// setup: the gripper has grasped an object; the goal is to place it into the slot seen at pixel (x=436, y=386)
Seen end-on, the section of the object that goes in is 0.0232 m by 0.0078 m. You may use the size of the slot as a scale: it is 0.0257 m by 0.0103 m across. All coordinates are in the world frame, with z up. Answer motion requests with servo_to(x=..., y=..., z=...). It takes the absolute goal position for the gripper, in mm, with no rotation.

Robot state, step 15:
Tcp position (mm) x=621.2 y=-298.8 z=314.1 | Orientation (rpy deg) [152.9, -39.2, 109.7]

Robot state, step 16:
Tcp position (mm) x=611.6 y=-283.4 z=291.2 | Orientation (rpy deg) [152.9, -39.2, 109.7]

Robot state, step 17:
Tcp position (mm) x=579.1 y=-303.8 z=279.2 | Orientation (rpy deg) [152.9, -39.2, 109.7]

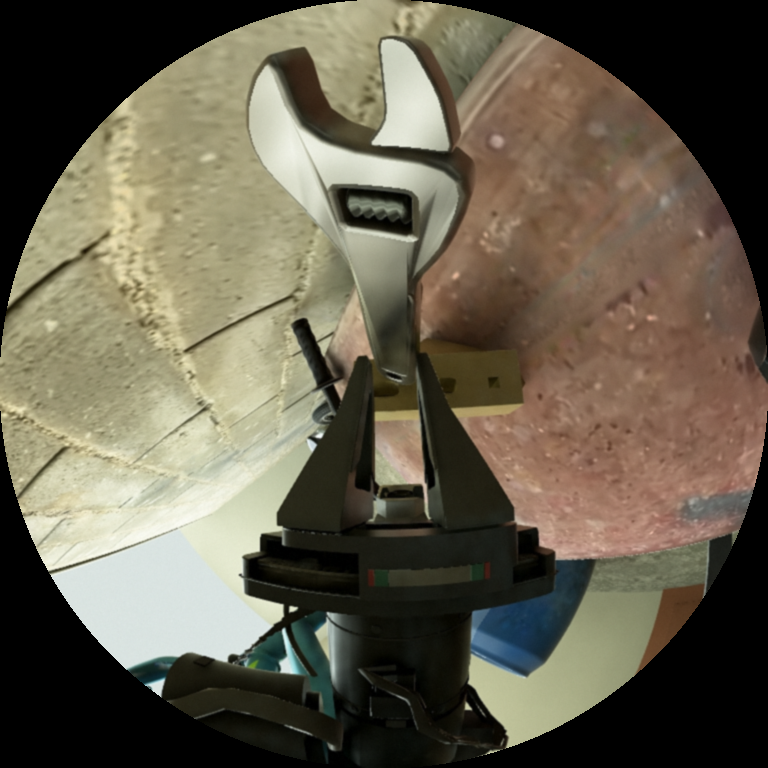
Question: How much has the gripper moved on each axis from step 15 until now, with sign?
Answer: x=-42.1 y=-5.0 z=-34.9
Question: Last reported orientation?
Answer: [152.9, -39.2, 109.7]
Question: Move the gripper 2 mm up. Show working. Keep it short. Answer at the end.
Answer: Now at x=579.1 y=-303.8 z=279.2
Move by x=0.0 y=0.0 z=2.0
x: 579.1 + 0.0 = 579.1
y: -303.8 + 0.0 = -303.8
z: 279.2 + 2.0 = 281.2
Answer: servo_to(x=579.1, y=-303.8, z=281.2)
